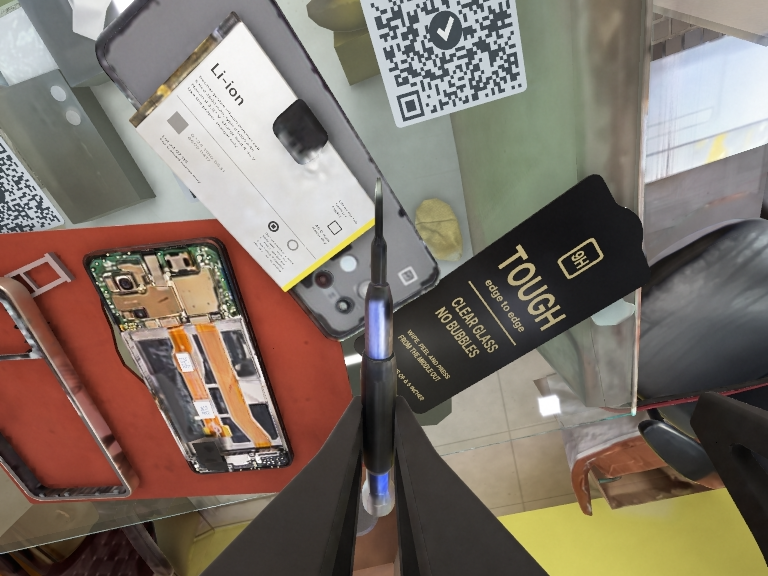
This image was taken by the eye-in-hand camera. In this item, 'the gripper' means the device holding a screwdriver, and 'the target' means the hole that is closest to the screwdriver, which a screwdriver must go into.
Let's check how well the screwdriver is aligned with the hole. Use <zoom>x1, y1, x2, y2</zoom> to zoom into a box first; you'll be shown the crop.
<zoom>270, 346, 500, 576</zoom>
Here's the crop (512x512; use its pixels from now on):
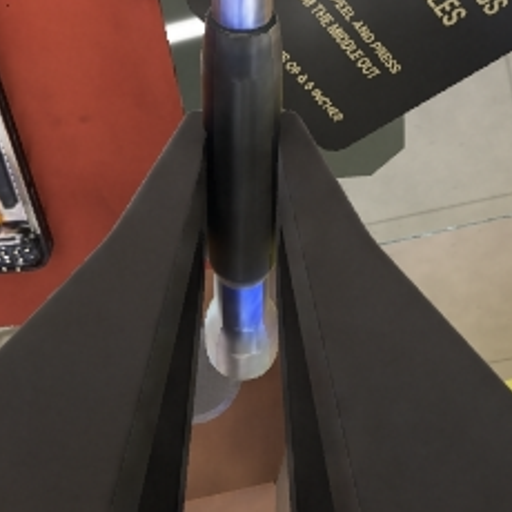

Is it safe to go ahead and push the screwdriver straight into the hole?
Not yet. Move the screwdriver 9 mm to the left and 9 mm further from the camera. Then push it straight in.

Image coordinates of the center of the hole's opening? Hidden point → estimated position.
x=193, y=369

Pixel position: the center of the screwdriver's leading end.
x=242, y=344

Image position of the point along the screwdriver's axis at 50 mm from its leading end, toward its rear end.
x=241, y=118

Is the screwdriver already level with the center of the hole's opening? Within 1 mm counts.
no

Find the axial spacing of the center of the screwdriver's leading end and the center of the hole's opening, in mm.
21 mm

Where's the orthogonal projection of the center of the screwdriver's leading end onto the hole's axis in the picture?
x=189, y=296

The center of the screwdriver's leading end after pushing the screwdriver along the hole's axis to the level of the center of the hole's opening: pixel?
x=242, y=418
